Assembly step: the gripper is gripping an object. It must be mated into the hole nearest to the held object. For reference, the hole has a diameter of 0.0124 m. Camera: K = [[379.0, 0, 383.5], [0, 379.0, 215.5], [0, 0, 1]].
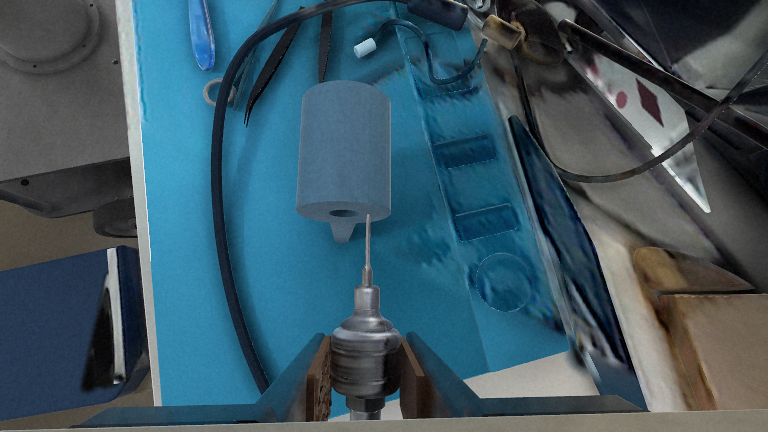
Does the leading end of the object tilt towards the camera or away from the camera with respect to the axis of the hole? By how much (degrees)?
Towards, 8°

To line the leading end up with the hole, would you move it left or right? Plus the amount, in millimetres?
Left, 9.4 mm

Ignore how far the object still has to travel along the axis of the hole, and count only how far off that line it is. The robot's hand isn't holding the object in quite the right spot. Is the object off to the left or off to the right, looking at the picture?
It's off to the right.

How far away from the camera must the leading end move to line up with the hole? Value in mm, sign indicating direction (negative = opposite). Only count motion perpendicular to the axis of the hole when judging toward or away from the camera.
13.0

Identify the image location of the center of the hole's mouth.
(343, 213)

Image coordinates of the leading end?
(368, 213)

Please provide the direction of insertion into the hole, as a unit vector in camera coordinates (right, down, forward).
[0.00, -0.97, 0.23]

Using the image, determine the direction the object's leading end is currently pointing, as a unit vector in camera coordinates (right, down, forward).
[0.01, -1.00, 0.09]

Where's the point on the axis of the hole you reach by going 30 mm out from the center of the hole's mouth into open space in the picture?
(341, 289)

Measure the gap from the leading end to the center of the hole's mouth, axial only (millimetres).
2.8 mm

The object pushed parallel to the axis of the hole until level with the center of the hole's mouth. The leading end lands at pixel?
(368, 205)
